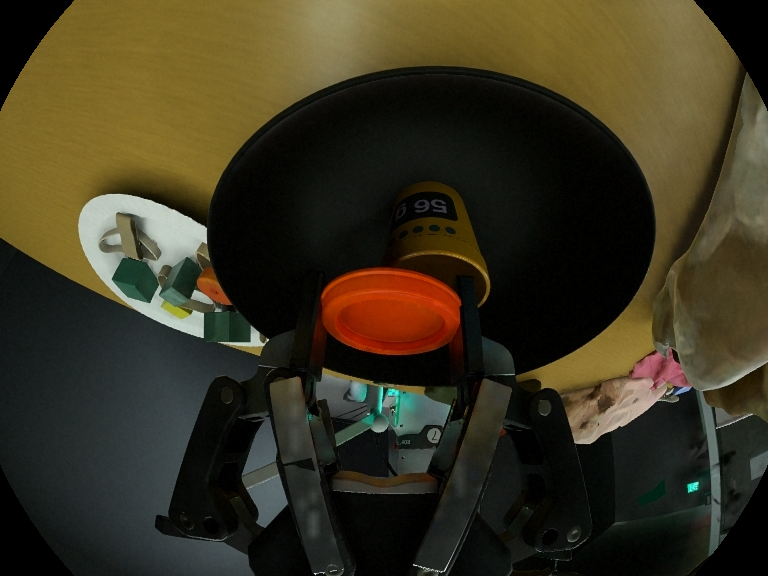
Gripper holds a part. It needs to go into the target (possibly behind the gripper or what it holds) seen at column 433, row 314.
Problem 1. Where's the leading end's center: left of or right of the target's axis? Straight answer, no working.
left

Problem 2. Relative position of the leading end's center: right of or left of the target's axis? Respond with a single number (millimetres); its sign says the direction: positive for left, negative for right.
16.0

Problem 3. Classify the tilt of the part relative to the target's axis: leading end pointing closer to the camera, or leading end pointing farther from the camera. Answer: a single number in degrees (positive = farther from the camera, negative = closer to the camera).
1

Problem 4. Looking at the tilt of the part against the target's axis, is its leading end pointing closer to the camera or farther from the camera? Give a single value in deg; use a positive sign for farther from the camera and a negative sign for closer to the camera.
1

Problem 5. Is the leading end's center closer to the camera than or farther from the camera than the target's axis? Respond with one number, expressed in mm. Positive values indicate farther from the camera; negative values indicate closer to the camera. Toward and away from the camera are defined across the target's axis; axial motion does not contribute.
-4.1

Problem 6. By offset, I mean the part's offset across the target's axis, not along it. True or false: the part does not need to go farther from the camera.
False

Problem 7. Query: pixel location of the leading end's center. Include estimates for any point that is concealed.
[391, 310]

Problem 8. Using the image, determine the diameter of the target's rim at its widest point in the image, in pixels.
438 px

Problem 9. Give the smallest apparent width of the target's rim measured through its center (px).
300 px

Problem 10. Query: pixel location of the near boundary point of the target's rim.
[456, 70]

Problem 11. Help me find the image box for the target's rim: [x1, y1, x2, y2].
[211, 77, 650, 379]

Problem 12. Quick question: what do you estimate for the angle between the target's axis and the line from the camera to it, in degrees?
60°

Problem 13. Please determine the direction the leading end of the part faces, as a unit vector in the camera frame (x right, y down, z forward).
[0.07, -0.81, 0.58]

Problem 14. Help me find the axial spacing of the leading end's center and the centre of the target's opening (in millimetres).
1.2 mm

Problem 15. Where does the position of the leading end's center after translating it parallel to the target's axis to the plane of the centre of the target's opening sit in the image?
[391, 307]

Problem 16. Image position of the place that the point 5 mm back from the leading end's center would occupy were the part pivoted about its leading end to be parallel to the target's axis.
[390, 321]
